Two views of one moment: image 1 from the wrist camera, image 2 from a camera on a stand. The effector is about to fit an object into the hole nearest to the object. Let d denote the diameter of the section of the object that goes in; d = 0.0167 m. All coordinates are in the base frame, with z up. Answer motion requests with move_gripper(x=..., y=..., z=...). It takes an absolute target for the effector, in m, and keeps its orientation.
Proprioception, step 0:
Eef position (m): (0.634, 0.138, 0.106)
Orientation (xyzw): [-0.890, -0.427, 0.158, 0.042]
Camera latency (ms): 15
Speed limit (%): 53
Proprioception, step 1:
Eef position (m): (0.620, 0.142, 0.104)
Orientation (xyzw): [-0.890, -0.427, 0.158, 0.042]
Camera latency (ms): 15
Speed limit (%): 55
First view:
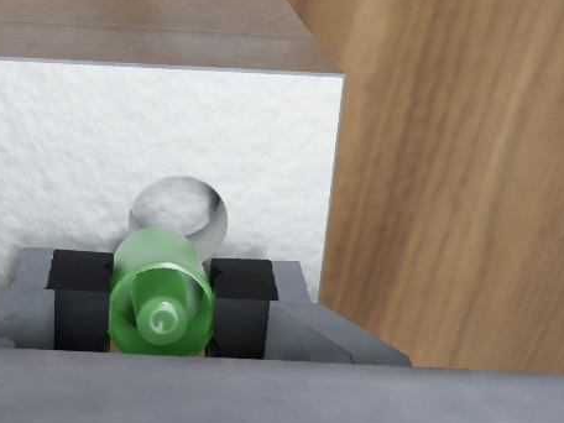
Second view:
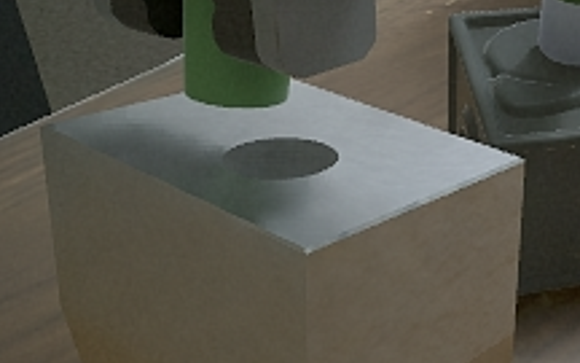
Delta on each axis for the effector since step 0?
(-0.014, 0.004, -0.002)

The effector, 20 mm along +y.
move_gripper(x=0.620, y=0.162, z=0.104)
